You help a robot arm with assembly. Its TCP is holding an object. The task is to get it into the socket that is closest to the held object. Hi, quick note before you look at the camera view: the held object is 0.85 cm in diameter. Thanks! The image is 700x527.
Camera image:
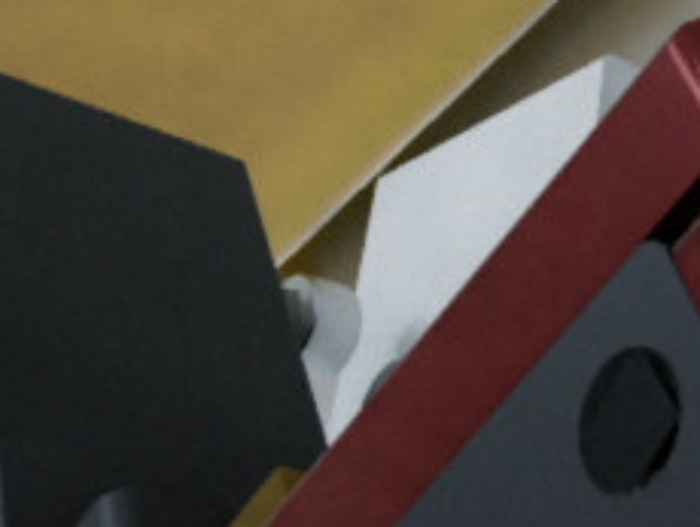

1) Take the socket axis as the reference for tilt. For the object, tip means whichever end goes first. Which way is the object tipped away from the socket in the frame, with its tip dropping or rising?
rising
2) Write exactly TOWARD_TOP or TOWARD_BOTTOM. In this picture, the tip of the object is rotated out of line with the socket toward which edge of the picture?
TOWARD_TOP
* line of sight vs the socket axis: 62 degrees
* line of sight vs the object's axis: 57 degrees
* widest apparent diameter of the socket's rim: 113 px
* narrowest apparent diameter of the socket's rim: 52 px
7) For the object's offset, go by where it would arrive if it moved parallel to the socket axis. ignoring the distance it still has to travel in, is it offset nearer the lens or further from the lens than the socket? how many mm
further from the lens, 1.9 mm
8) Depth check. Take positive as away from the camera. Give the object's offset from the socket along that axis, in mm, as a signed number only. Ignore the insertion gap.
+1.9
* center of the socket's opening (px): (386, 411)
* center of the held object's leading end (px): (337, 332)
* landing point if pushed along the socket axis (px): (396, 358)
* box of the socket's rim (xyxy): [355, 358, 418, 465]
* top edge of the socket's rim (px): (406, 359)
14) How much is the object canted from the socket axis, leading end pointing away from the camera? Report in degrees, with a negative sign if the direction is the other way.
7
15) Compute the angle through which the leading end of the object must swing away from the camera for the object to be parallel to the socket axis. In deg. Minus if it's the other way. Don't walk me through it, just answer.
-7
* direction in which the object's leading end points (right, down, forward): [0.83, 0.35, 0.44]
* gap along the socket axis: 6.7 mm
